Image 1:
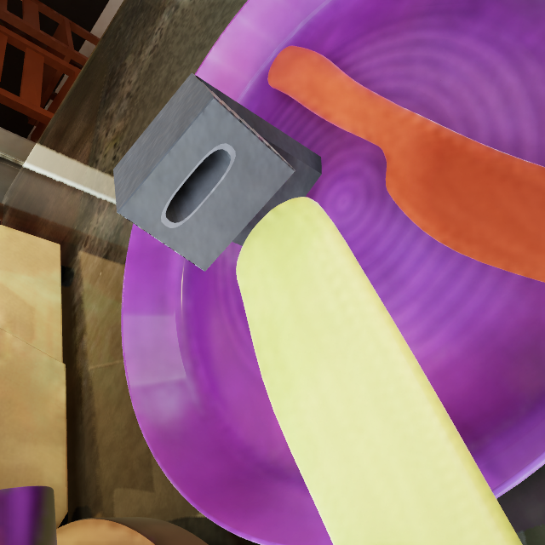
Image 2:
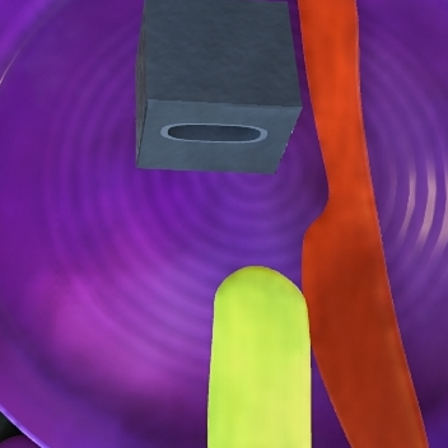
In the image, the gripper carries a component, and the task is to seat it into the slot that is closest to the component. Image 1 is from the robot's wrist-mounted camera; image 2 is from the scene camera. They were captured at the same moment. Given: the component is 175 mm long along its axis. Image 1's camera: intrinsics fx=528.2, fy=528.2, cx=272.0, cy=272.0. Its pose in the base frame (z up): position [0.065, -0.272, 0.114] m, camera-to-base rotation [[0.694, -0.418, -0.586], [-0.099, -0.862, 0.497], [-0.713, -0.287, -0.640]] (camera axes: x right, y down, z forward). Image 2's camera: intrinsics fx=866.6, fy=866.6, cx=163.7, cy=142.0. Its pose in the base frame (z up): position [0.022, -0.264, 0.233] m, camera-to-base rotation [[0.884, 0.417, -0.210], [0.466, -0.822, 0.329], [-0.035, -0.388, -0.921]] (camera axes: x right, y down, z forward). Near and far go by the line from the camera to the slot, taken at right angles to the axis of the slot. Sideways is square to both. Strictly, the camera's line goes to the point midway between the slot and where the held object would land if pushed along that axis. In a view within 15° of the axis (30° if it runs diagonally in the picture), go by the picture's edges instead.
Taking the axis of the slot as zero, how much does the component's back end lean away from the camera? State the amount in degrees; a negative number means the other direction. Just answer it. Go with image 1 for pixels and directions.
1

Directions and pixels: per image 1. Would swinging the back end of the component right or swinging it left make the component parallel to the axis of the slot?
Right

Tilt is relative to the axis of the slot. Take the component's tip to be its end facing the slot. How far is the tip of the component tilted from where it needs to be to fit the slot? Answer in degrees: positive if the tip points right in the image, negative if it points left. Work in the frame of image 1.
+3°

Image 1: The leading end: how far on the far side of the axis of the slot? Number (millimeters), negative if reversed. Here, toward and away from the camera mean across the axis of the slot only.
-0.2
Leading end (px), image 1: (265, 222)
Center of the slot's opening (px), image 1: (197, 186)
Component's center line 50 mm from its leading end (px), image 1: (372, 436)
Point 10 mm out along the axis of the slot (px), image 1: (205, 202)
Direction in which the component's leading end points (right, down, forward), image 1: [-0.23, -0.52, 0.83]
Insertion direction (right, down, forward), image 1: [-0.28, -0.48, 0.83]
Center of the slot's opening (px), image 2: (214, 133)
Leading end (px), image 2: (258, 267)
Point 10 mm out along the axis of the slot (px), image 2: (216, 170)
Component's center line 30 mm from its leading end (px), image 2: (262, 411)
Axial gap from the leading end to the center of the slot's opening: 31.5 mm
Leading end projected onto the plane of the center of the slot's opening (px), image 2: (246, 141)
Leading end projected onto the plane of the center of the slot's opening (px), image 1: (229, 168)

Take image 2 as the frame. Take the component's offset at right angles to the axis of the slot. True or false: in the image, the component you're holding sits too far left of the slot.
False
